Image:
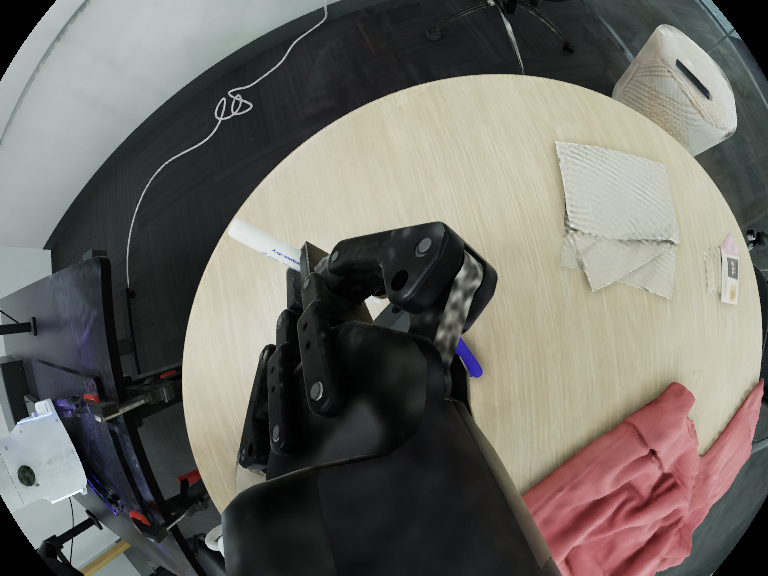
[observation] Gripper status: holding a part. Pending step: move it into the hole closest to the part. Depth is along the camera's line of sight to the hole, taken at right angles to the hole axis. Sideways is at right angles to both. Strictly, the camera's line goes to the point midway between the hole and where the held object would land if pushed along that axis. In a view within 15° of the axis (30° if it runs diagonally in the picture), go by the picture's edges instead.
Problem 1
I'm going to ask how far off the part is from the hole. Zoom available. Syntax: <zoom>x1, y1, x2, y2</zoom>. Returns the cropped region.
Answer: <zoom>330, 270, 430, 370</zoom>
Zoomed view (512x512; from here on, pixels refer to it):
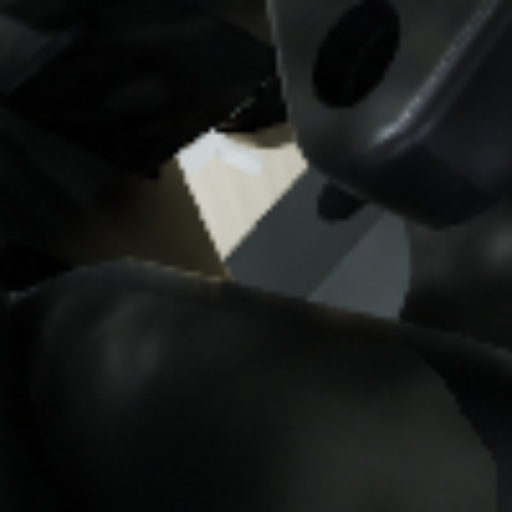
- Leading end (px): [262, 167]
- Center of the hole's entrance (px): [351, 186]
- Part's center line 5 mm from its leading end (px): [232, 153]
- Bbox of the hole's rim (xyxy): [316, 151, 387, 223]
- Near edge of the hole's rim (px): [368, 202]
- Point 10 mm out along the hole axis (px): [306, 142]
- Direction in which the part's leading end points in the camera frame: [0.72, 0.39, 0.58]
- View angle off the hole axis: 60°
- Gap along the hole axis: 20.2 mm
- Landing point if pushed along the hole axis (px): [361, 262]
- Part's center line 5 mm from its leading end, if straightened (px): [235, 143]
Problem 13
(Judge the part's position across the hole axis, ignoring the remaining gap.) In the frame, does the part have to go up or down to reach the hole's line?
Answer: It has to go up in the frame.
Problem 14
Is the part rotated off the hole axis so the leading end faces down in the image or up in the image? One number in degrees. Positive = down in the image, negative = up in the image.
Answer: -13
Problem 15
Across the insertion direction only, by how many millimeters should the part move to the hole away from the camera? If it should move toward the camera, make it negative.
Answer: +15.9 mm
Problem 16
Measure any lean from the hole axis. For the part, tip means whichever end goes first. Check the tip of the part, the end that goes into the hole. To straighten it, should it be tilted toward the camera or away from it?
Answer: Toward the camera
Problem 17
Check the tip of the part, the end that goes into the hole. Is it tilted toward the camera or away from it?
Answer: Away from it
